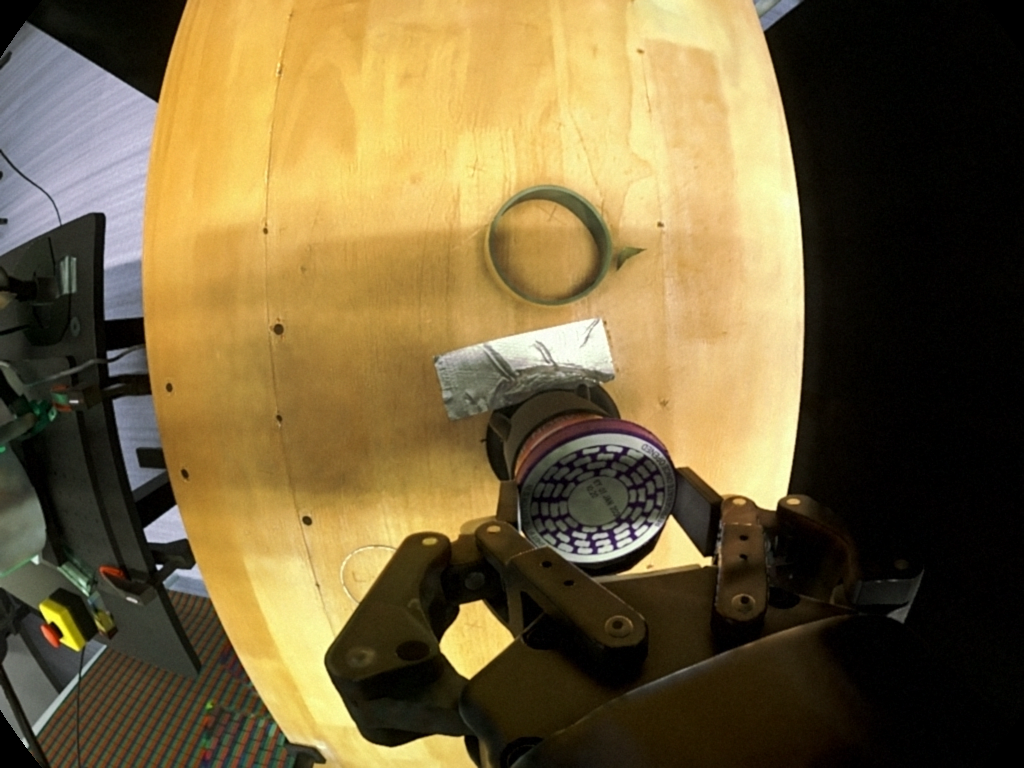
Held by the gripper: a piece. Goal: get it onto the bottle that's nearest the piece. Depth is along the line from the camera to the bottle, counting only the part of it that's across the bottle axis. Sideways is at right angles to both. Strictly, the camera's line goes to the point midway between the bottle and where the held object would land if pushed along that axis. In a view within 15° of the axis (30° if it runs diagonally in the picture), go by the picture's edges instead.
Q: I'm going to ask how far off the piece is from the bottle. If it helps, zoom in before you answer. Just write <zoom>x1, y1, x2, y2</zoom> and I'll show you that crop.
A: <zoom>330, 250, 770, 690</zoom>
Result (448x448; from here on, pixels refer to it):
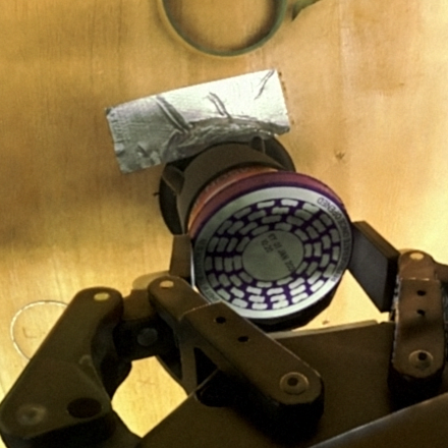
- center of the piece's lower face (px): (270,246)
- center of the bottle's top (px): (282,282)
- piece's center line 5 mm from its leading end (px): (272,253)
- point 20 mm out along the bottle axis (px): (295,305)
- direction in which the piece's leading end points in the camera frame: [-0.01, -0.35, 0.94]
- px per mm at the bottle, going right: 2.2
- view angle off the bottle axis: 34.3 degrees
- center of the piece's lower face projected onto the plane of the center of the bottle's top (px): (263,234)

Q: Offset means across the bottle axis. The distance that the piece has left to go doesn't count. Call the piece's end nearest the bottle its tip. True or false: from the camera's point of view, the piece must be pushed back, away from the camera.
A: True

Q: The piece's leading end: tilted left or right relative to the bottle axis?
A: right

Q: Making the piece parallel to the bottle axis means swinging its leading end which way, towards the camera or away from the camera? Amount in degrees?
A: away, 7.3 degrees
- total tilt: 11.2 degrees
